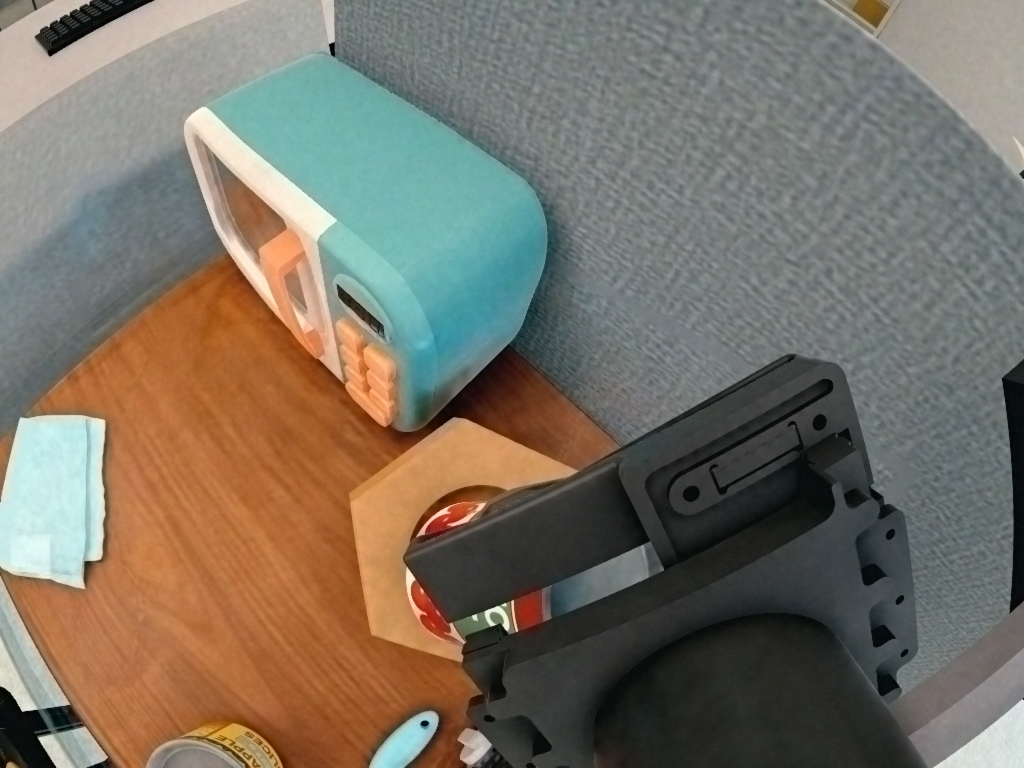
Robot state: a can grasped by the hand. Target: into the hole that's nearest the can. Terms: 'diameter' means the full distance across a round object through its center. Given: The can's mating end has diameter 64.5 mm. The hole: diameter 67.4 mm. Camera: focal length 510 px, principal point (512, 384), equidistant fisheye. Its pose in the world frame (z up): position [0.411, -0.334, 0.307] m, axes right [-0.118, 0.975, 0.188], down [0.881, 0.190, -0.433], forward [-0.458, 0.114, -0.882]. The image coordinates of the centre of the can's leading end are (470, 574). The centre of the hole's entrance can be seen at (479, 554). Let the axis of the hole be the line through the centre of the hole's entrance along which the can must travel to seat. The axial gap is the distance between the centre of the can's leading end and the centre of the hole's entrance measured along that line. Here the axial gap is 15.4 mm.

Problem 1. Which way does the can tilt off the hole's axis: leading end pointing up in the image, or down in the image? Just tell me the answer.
down
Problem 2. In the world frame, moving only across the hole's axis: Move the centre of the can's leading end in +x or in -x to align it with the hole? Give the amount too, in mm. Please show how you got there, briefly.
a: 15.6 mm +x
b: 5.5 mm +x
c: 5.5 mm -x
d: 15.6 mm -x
Move right ≈ 8.5 mm, along [-0.25, 0.96, -0.12]
Move down in the image ≈ -3.8 mm, along [0.90, 0.19, -0.40]
x: 8.5 × -0.25 + -3.8 × 0.9 = -5.5 mm
Final answer: c
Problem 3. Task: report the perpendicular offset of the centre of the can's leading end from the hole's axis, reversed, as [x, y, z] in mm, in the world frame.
[-5.6, 7.4, 0.5]
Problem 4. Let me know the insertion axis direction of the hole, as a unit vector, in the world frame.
[-0.36, -0.21, -0.91]
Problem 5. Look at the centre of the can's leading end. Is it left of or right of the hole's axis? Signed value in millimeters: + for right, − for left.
-8.5
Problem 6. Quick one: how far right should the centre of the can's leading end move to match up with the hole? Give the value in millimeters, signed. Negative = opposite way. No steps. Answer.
8.5
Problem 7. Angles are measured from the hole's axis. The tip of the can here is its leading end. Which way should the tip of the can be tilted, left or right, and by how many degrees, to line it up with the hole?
Right, 21 degrees
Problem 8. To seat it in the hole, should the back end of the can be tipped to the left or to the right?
left
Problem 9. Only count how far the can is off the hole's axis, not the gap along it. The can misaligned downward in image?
Yes
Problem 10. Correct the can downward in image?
No
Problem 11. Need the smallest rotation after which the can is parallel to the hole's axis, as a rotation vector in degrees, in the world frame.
[16, 14, -10]
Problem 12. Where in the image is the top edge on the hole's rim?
(478, 484)
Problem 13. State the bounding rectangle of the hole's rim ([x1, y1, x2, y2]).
[408, 485, 545, 619]
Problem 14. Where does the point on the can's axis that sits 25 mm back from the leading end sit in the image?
(506, 579)
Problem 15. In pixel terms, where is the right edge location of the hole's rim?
(545, 548)
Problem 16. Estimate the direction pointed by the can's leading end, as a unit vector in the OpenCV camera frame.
[-0.64, 0.21, 0.74]
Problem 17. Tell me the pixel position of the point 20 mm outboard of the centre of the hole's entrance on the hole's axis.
(491, 567)
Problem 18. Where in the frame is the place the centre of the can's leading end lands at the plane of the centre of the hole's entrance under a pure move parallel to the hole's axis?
(461, 564)
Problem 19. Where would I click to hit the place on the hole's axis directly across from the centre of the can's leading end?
(488, 564)
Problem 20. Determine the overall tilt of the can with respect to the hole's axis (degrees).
24
